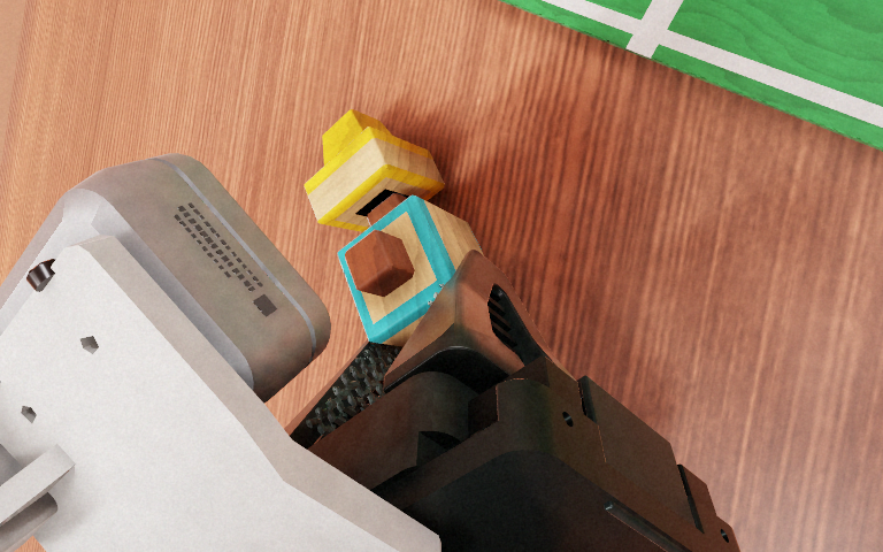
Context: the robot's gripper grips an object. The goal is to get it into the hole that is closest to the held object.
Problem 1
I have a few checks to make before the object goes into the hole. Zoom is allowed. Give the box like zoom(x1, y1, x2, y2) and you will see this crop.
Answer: zoom(300, 160, 470, 330)
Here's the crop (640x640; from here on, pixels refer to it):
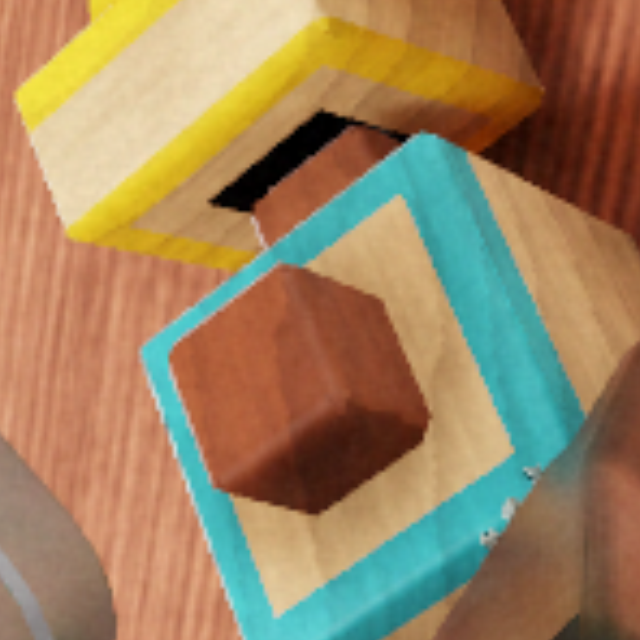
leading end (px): x=343, y=178
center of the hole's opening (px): x=315, y=171
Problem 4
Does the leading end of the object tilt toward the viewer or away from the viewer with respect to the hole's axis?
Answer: away
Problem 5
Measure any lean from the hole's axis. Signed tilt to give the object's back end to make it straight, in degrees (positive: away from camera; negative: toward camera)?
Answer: +5°
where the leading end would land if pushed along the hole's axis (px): x=335, y=161
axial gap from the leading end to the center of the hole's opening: 1.8 mm
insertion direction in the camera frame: [-0.38, -0.86, 0.34]
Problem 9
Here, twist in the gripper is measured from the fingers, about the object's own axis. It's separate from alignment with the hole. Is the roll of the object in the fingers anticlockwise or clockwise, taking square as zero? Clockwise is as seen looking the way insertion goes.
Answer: clockwise
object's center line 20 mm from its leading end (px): x=425, y=371
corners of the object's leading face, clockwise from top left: x=235, y=202, x=354, y=109, x=447, y=155, x=332, y=243
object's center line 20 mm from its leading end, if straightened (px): x=429, y=379
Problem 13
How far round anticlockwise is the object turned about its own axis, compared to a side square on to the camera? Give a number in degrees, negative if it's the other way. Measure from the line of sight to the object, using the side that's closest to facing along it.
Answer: 26
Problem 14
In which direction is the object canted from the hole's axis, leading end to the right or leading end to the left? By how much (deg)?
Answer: 0°
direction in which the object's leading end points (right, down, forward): [-0.37, -0.83, 0.42]
